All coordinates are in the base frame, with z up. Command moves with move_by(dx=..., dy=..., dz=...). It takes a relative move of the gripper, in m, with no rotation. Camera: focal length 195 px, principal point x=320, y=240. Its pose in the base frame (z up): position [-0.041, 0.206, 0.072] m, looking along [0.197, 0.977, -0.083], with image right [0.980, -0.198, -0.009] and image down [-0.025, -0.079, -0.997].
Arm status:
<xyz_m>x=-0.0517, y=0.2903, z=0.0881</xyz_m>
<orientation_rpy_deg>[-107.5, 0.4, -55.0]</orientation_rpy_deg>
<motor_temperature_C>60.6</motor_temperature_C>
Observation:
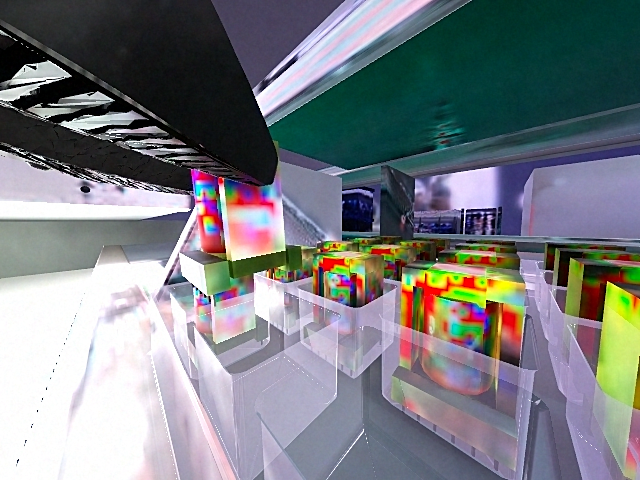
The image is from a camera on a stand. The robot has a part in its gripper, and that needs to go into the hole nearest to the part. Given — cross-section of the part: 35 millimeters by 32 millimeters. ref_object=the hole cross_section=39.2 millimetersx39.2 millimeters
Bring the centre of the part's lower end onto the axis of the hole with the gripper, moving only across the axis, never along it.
move_by(dx=0.0091, dy=-0.0101, dz=0.0000)
